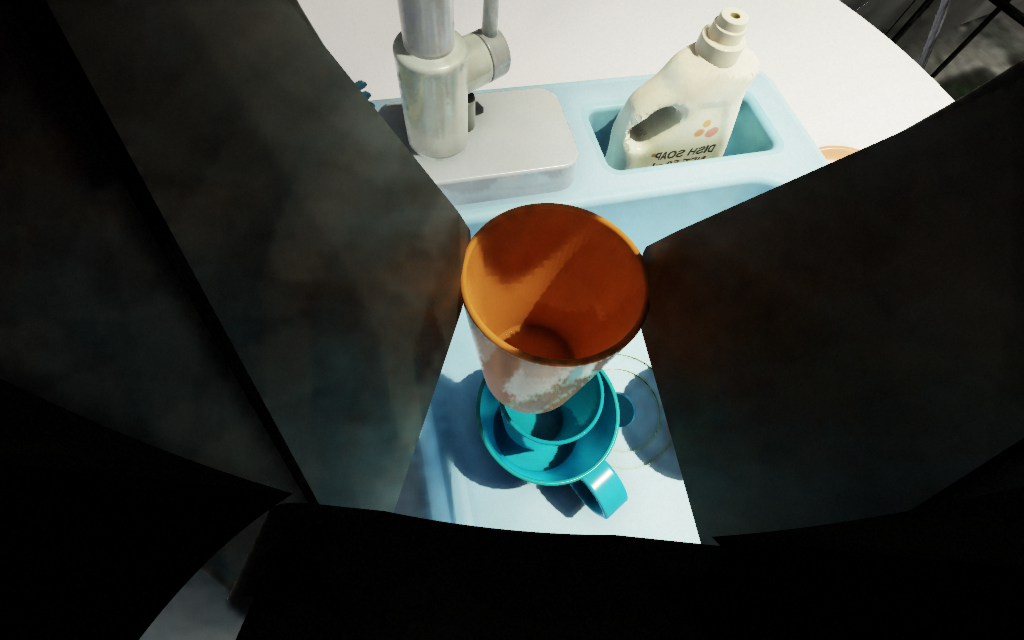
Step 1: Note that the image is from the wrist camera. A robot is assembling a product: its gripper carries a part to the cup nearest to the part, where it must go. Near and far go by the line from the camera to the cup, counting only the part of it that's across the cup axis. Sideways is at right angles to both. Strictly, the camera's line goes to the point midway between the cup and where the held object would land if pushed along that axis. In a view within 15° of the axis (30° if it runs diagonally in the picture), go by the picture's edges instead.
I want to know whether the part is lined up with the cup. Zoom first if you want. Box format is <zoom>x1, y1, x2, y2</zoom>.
<zoom>360, 200, 620, 460</zoom>
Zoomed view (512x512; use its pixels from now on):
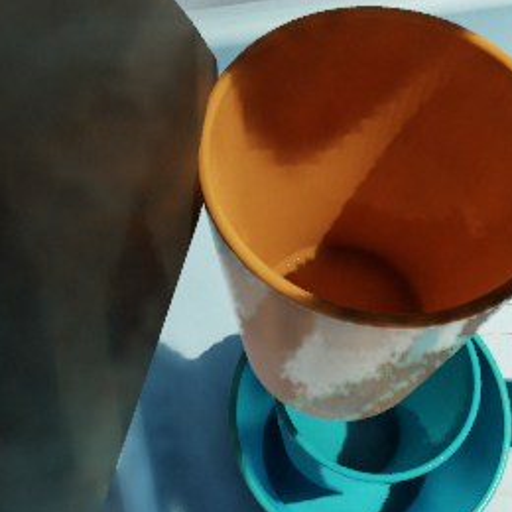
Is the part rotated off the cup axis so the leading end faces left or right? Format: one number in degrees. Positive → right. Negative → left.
3
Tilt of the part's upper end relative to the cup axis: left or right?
Left
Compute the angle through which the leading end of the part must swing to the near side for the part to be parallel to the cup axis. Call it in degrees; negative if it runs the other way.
-3
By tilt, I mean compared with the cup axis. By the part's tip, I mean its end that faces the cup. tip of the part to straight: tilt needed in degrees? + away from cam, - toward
+3°
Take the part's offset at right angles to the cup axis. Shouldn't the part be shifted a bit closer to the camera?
No
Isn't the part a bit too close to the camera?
Yes
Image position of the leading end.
(336, 330)
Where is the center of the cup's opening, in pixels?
(377, 373)
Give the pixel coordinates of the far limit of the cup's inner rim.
(417, 291)
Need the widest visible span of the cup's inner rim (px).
200
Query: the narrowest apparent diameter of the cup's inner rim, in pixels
186
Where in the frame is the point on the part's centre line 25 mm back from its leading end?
(355, 261)
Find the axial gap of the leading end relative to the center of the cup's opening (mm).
29.4
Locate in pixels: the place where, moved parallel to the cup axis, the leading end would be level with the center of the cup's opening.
(317, 377)
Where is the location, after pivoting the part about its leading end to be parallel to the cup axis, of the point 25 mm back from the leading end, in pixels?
(359, 273)
